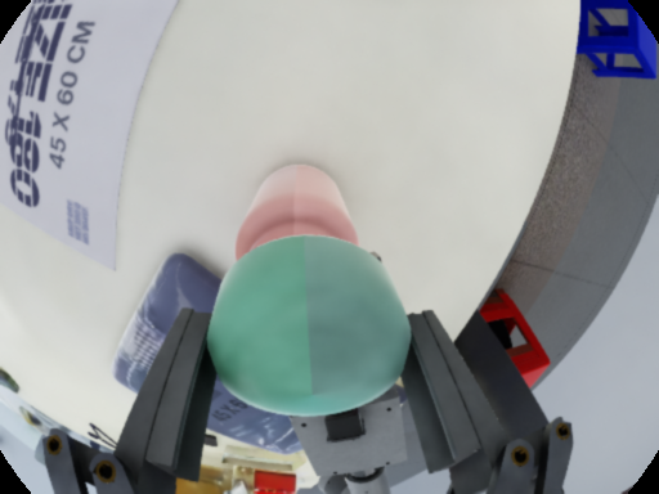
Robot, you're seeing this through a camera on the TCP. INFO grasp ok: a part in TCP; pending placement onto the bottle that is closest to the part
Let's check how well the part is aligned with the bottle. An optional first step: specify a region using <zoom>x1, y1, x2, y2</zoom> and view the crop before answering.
<zoom>140, 160, 440, 460</zoom>
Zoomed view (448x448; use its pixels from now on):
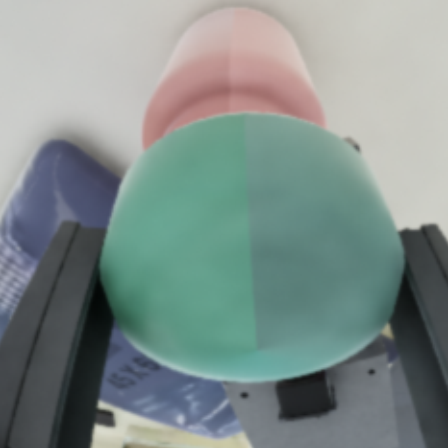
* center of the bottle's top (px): [233, 178]
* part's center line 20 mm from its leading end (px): [252, 276]
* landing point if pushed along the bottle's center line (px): [247, 158]
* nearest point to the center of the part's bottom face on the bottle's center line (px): [232, 243]
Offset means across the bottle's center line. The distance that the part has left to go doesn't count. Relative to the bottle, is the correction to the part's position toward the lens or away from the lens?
Away from the lens
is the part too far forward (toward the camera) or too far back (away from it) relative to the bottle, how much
too far forward, 8.6 mm
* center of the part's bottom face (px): [249, 222]
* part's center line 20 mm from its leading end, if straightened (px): [252, 276]
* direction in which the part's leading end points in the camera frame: [-0.10, -0.49, 0.87]
